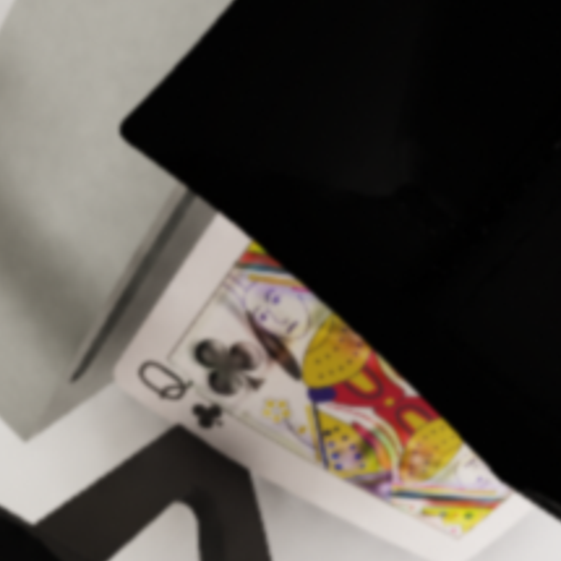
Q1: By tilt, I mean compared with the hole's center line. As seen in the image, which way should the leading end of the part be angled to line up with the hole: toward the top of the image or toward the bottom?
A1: top
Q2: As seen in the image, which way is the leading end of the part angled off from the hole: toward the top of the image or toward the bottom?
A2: bottom
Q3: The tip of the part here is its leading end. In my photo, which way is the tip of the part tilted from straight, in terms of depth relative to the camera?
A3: Toward the camera
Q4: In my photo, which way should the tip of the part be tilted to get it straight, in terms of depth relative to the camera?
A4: Away from the camera
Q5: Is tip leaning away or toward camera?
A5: toward
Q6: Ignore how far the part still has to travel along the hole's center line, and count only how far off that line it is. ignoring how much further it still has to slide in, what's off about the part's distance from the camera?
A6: it's too far
